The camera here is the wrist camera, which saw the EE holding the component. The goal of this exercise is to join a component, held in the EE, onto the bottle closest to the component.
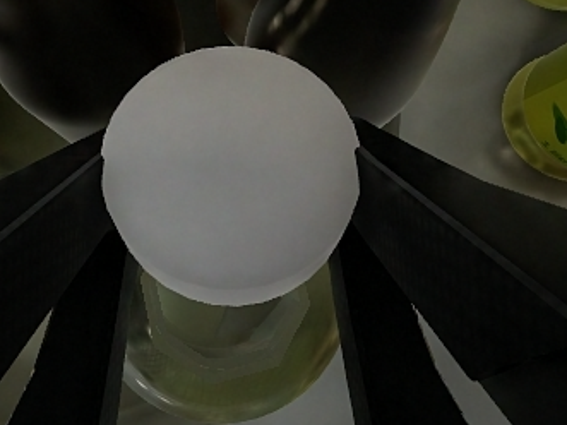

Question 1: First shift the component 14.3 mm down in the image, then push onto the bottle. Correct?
Not yet. Swing the component's rear end 16° down in the image, pivoting on its leading end. Then make that move, and guide it straight on.

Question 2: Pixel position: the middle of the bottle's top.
x=224, y=291

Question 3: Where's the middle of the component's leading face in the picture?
x=231, y=186

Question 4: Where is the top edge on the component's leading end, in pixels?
x=230, y=89

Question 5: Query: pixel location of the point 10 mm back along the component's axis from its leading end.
x=230, y=154

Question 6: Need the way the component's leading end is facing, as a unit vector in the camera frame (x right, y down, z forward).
[0.02, 0.52, 0.85]

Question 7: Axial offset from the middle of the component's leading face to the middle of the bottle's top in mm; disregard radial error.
Unclear when looking along the axis: roughly 9 to 20 mm. A side view would settle it.

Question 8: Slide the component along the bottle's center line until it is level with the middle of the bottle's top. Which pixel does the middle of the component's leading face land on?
x=228, y=196

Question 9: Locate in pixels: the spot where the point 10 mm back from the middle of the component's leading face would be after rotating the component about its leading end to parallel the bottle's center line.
x=233, y=177
